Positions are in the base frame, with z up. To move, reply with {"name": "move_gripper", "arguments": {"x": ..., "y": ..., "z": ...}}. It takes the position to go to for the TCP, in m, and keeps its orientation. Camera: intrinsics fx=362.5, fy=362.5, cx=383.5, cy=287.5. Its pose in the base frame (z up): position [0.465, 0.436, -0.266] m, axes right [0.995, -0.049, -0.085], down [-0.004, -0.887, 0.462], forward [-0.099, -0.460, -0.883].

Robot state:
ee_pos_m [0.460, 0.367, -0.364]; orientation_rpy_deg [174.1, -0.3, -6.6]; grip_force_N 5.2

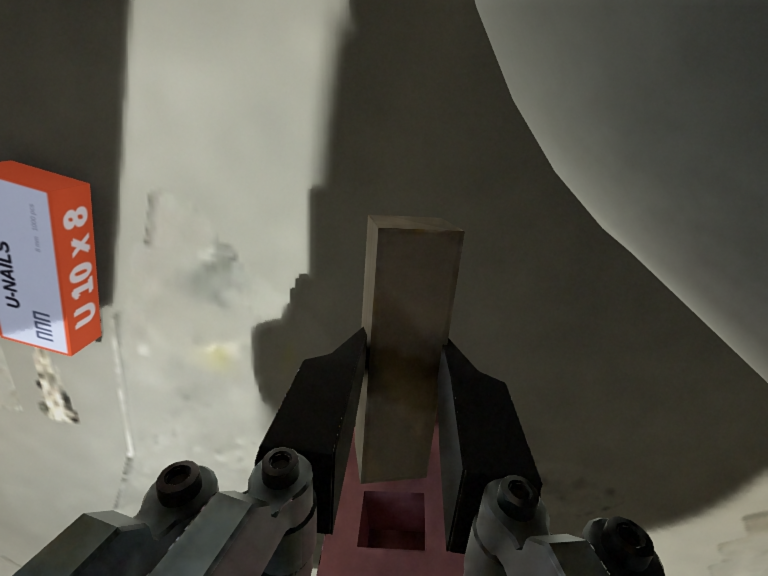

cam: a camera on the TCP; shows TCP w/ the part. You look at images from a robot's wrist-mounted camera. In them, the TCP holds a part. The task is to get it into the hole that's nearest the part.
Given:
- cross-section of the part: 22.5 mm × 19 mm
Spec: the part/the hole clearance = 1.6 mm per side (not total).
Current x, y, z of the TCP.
[0.460, 0.367, -0.364]

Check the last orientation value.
[174.1, -0.3, -6.6]

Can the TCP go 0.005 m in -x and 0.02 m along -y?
{"name": "move_gripper", "arguments": {"x": 0.455, "y": 0.347, "z": -0.364}}

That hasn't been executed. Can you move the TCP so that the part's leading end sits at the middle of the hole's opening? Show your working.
Now at [0.460, 0.367, -0.364]
Move by [0.000, -0.035, 0.000]
x: 0.460 + 0.000 = 0.460
y: 0.367 - 0.035 = 0.332
z: -0.364 + 0.000 = -0.364
Final answer: {"name": "move_gripper", "arguments": {"x": 0.460, "y": 0.332, "z": -0.364}}
